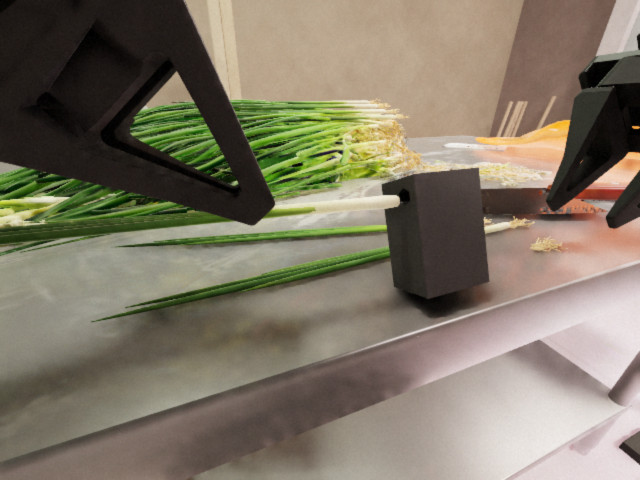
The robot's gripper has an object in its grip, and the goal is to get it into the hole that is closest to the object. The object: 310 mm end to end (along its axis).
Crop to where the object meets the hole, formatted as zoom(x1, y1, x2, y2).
zoom(330, 170, 430, 270)
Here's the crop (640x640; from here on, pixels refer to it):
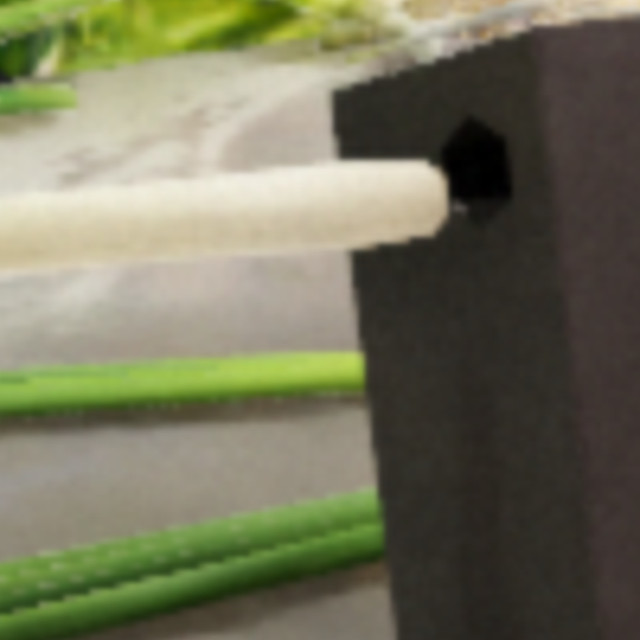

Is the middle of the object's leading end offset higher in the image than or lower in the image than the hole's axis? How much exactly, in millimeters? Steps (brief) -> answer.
Leading end at x=442, y=197, hole at x=475, y=172
Gap along the axis ≈ 2.5 mm
Pushed straight in, it lands at x=468, y=193
Its miss has a component of 20.1 px down in the image
Scale that way ≈ 12.32 px/mm
Offset = 20.1 / 12.32 = 1.6 mm
So: Lower, 1.6 mm

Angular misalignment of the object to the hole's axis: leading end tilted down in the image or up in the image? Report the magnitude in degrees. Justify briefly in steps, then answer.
Leading end at x=442, y=197
20 mm back along its center line: x=218, y=217
If it were straight, that would be at x=225, y=226
The difference has a component of 10.1 px up in the image
At about 12.83 px/mm, that's 10.1 / 12.83 = 0.8 mm
Its rear end leans asin(0.8 / 20) = 2° that way, so its leading end points down in the image
So: Down, 2°

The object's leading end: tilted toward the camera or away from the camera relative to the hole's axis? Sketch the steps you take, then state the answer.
If it were straight, the object would be seen about 55° from end-on
It's seen about 58° from end-on
Its rear end leans 58 - 55 = 3° away from the camera, so its leading end points toward the camera
So: Toward
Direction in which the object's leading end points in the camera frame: [0.96, -0.12, 0.25]
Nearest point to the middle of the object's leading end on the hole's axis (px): x=450, y=175
